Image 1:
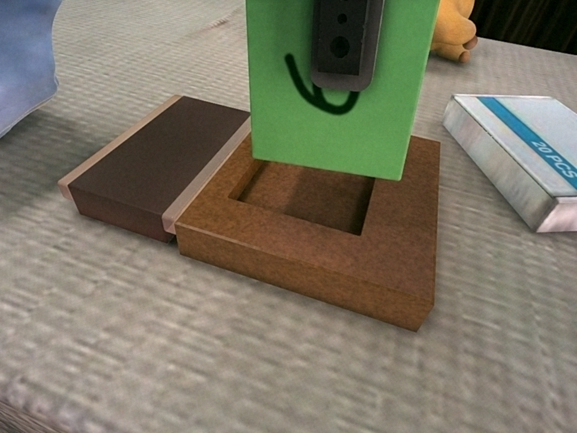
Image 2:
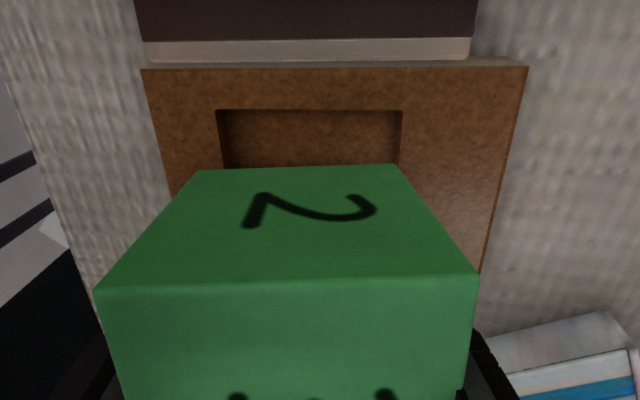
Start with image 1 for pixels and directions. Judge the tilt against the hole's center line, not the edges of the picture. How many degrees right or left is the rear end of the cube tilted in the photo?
5.3° left.
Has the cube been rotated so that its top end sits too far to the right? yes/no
no
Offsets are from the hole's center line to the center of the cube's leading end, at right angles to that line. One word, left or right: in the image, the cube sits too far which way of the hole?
right
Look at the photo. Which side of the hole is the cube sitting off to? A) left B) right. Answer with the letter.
B
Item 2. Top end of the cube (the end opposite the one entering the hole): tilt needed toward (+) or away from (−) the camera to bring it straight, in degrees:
8.3°
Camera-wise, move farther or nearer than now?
Farther
